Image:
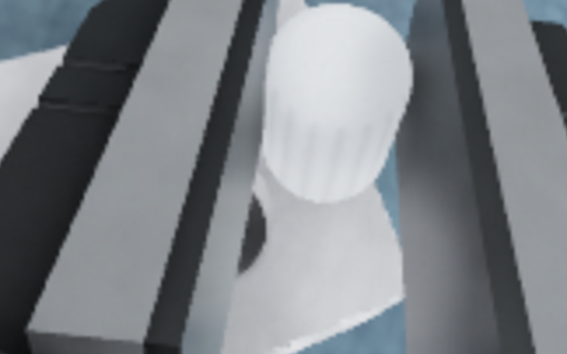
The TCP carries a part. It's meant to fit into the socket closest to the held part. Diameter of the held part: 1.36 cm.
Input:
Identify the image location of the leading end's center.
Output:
(323, 145)
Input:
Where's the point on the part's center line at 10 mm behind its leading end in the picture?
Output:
(332, 101)
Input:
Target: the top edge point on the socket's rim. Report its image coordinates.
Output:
(211, 146)
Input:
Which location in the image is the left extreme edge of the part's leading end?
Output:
(262, 143)
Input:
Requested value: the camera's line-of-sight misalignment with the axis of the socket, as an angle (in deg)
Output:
13
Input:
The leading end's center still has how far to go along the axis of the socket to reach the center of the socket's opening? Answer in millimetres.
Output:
Can't tell exactly when looking along the axis: probably 23 to 34 mm. A side view would settle it.
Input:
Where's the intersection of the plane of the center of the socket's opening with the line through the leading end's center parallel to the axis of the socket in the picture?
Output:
(299, 201)
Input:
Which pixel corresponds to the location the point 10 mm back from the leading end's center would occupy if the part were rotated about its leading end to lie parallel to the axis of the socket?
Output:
(338, 112)
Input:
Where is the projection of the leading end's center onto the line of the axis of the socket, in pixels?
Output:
(203, 159)
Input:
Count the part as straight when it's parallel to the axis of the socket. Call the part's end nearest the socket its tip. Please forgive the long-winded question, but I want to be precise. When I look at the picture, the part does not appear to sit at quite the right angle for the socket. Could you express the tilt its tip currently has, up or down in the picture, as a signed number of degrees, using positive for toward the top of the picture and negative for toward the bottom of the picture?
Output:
-6°
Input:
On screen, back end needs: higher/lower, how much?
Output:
Lower, 6°
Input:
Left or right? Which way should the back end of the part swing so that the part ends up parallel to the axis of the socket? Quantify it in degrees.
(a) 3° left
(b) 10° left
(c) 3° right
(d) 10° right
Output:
c
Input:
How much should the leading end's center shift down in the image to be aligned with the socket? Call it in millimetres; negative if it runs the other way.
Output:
2.3
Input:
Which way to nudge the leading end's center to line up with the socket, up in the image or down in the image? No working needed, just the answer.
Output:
Down
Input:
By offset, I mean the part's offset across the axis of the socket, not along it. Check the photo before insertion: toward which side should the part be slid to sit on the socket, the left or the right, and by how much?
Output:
The left, 12.9 mm
